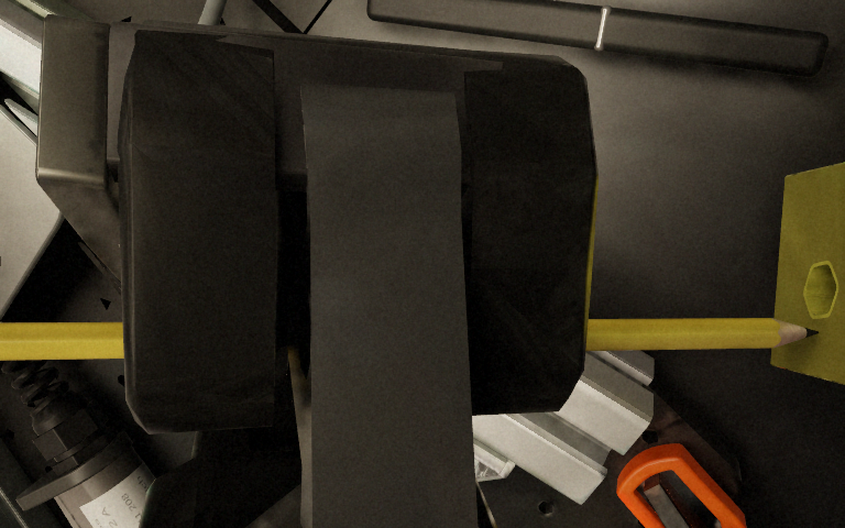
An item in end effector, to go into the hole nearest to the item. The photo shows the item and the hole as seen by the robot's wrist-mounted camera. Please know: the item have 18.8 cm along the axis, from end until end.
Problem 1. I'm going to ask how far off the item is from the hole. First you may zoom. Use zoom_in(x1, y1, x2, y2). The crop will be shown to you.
zoom_in(585, 160, 845, 420)
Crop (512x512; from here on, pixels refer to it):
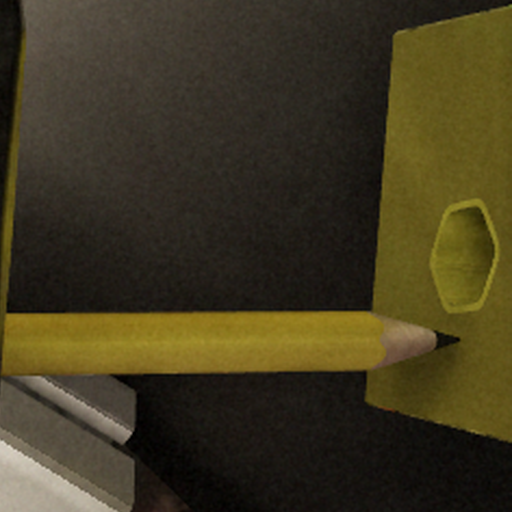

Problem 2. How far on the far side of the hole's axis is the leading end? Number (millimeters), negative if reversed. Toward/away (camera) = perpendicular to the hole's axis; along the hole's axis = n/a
-0.6

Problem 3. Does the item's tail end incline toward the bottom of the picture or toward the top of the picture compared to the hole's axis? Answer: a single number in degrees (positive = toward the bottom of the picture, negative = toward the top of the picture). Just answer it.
4

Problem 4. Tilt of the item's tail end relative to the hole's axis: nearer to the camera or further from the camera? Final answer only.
nearer

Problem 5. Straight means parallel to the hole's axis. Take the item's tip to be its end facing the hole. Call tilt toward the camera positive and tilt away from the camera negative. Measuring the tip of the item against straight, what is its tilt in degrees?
-10°

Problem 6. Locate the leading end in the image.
[458, 339]

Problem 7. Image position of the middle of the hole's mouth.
[463, 256]

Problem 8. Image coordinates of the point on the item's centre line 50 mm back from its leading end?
[56, 344]

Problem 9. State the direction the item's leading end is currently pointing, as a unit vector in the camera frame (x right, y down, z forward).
[0.98, 0.01, 0.21]

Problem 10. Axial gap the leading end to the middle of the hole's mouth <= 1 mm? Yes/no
yes

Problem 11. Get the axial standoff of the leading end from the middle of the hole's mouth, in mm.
0.3 mm

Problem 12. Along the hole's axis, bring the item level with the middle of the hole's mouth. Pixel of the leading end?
[460, 340]

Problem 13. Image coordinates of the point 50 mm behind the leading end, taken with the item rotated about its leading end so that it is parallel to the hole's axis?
[28, 305]

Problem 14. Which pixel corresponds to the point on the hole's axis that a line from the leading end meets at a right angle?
[461, 256]

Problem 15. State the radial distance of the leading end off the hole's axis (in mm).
9.7 mm
